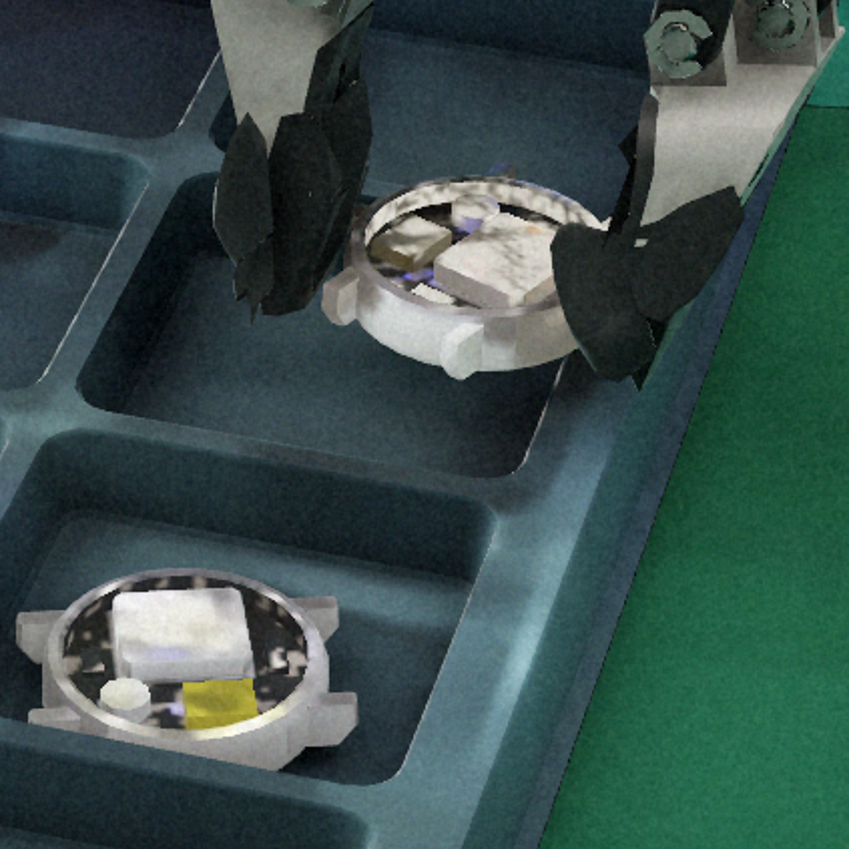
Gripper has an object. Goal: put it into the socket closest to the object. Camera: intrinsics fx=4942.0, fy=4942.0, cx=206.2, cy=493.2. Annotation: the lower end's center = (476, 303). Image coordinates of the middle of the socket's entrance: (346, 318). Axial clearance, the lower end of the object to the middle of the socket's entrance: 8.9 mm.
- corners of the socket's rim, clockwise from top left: (191, 167), (612, 239), (514, 484), (66, 402)
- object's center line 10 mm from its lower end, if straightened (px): (480, 243)
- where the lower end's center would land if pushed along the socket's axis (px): (473, 356)

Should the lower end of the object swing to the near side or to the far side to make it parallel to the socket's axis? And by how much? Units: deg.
far side, 1 deg

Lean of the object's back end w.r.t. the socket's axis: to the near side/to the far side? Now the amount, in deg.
far side, 1 deg

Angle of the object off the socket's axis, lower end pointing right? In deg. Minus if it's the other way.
0

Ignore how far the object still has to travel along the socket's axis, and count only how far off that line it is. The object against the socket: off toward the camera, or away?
toward the camera

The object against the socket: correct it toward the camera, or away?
away
